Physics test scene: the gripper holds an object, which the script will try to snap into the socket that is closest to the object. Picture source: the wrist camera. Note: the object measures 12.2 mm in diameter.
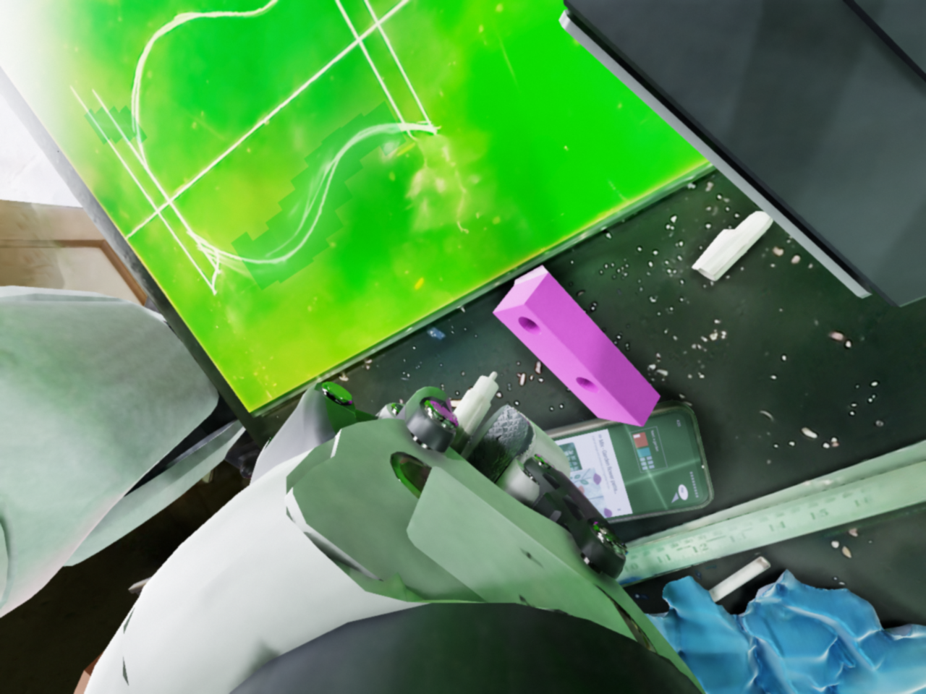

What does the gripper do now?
Swing the object's back end 4° left and 8° away from the camera, pivoting on its leading end. Move the object 2 mm away from the camera. Then slide it straight in.
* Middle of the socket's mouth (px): [529, 326]
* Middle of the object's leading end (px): [495, 372]
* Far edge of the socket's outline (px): [526, 330]
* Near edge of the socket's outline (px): [533, 321]
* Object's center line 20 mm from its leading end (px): [473, 407]
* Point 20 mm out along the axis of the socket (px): [506, 356]
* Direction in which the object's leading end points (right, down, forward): [0.53, -0.74, 0.41]
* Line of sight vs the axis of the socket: 65°
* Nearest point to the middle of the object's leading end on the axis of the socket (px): [494, 372]
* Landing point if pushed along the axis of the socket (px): [531, 324]
